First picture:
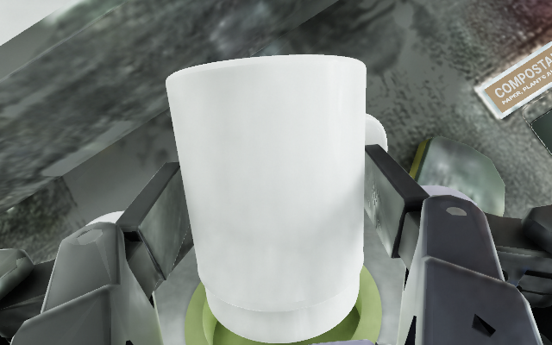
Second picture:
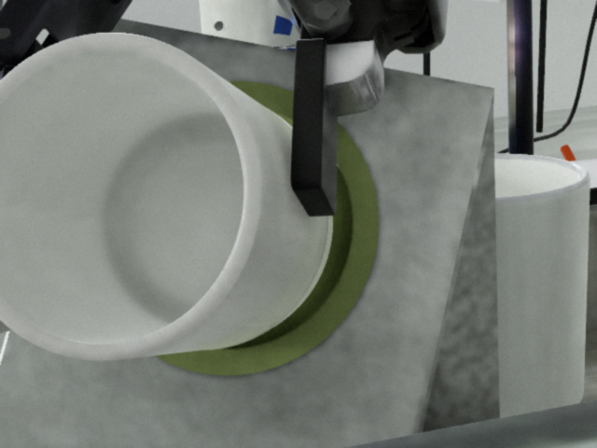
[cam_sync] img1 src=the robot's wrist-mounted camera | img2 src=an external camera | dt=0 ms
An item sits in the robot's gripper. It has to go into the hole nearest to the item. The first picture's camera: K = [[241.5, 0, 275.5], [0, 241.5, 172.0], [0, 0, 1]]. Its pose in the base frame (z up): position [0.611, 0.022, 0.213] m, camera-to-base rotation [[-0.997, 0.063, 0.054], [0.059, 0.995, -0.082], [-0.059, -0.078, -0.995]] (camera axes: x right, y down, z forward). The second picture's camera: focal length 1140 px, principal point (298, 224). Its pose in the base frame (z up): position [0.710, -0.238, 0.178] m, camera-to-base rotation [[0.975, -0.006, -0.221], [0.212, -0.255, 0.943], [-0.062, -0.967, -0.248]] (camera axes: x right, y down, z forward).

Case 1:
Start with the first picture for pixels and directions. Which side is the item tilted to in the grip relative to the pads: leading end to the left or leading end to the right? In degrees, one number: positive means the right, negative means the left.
-1
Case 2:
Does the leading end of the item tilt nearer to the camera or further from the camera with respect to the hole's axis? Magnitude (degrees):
5° nearer
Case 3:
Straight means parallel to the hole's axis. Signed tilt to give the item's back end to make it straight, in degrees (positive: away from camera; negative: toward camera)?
-5°
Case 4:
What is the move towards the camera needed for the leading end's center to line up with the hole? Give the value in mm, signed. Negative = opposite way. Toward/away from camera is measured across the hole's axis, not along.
+0.7
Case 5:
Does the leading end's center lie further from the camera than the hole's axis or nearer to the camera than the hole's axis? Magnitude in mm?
0.7 mm further
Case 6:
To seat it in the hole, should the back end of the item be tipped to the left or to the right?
left
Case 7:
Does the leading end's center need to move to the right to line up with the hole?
no
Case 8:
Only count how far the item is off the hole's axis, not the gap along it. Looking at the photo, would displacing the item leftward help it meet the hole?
Yes
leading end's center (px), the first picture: (282, 278)
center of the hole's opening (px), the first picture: (280, 290)
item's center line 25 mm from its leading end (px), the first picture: (278, 228)
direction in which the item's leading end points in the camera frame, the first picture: [0.07, 0.97, 0.25]
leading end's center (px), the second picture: (218, 224)
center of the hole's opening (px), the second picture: (229, 225)
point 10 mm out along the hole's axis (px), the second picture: (221, 218)
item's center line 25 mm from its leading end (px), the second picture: (191, 217)
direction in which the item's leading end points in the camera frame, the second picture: [0.22, 0.07, 0.97]
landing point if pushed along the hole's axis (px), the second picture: (224, 228)
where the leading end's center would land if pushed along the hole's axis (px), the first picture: (284, 289)
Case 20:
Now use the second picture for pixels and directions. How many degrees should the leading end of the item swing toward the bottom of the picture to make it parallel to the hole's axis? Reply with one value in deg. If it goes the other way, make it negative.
+6
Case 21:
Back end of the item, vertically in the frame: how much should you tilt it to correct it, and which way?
6°, up
